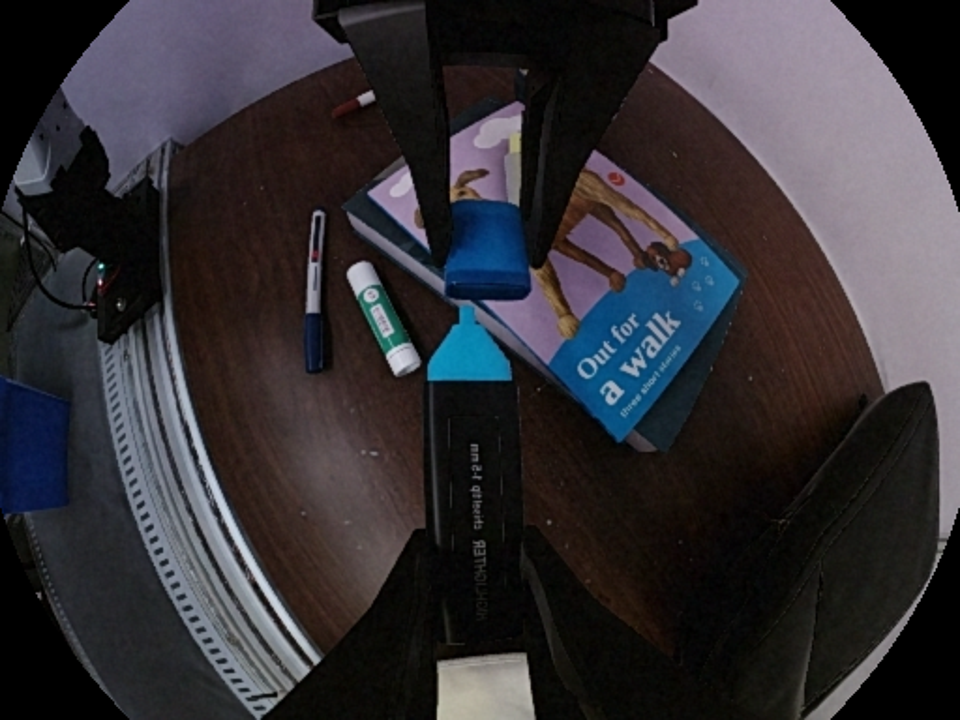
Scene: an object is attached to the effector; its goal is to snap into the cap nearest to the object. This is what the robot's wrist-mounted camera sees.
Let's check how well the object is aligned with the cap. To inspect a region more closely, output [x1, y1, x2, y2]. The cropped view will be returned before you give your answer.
[370, 210, 600, 440]
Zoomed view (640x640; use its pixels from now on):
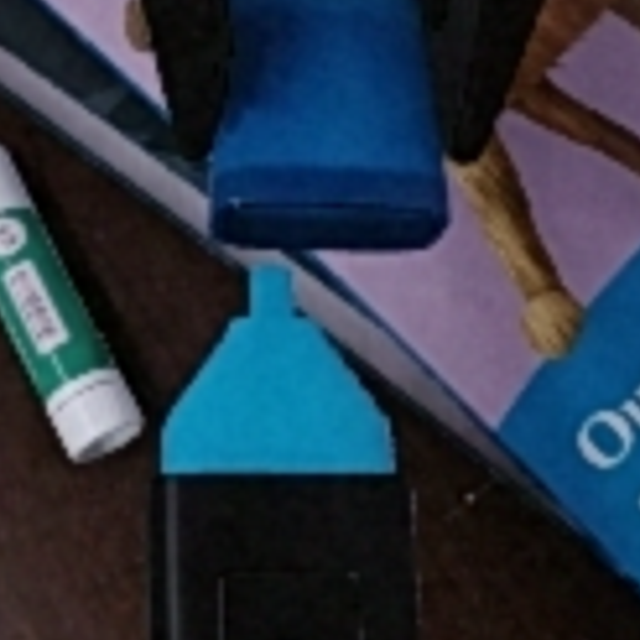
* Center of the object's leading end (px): [271, 264]
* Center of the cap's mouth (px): [330, 228]
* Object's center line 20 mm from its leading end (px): [276, 437]
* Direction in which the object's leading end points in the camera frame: [-0.04, -0.95, 0.30]
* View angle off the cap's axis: 67°
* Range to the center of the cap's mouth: 10.8 cm
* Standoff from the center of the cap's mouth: 4.0 mm
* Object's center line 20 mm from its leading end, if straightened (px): [275, 441]
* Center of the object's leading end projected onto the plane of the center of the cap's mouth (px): [270, 230]
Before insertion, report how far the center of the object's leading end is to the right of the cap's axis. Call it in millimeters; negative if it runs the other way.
-6.7
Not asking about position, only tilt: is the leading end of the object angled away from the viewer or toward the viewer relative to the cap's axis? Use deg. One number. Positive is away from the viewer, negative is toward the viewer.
5
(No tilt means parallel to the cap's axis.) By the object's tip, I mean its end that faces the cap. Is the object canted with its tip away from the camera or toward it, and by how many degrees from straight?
Tip away from the camera, 5°
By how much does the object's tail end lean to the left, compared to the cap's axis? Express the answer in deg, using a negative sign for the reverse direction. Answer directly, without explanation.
0
